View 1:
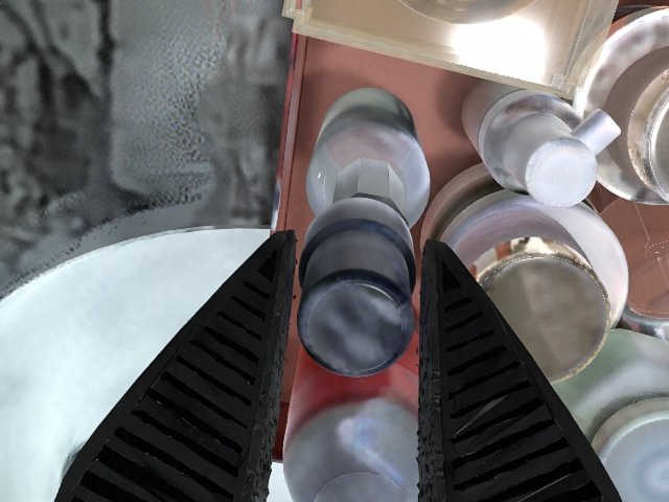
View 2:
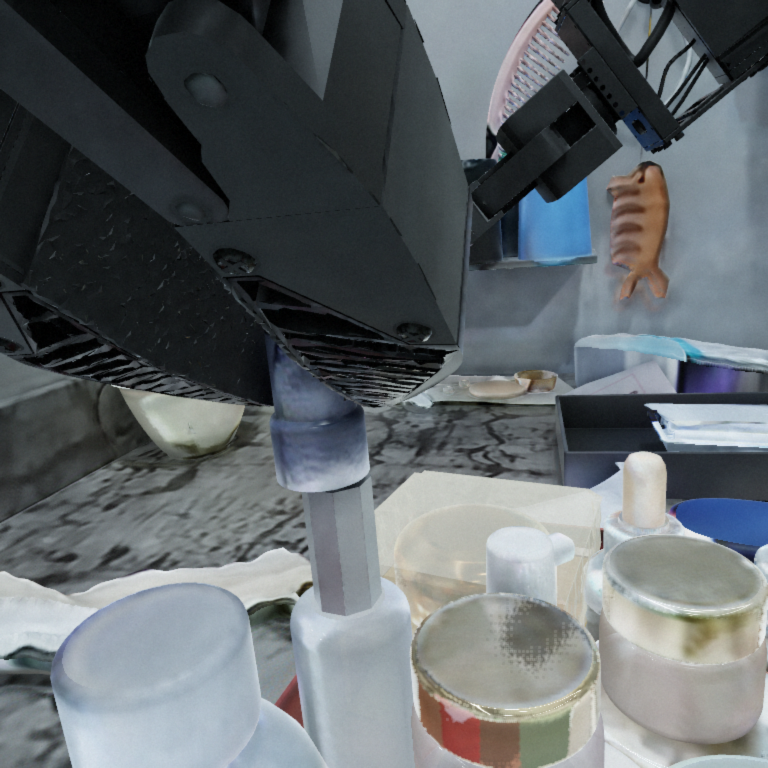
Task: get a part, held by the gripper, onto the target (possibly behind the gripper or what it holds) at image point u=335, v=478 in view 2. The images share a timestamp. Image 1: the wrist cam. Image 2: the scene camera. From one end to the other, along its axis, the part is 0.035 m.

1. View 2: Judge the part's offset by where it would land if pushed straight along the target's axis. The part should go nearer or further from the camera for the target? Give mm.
Further, 2.0 mm.
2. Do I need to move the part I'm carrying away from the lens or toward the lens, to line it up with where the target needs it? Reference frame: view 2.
I need to move it away from the lens.
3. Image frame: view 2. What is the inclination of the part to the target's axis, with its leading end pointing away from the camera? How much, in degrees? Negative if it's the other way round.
+1
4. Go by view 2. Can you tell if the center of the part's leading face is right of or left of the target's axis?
left
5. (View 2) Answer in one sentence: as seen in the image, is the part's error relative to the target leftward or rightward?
Its error is leftward.
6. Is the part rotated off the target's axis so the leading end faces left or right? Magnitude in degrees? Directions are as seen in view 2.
0°
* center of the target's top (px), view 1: [367, 232]
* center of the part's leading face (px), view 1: [358, 249]
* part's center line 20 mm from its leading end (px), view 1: [356, 289]
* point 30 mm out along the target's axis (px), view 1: [366, 290]
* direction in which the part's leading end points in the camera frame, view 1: [0.04, -0.34, 0.94]
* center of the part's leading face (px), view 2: [323, 472]
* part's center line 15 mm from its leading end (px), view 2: [316, 408]
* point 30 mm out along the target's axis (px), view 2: [321, 350]
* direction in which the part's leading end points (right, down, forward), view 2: [0.08, 0.96, 0.26]
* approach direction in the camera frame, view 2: [0.08, 0.97, 0.25]
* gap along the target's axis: 2.6 mm
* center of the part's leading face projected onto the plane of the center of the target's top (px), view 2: [324, 482]
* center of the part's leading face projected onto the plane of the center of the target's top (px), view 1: [358, 245]
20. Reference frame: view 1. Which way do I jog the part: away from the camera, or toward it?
toward
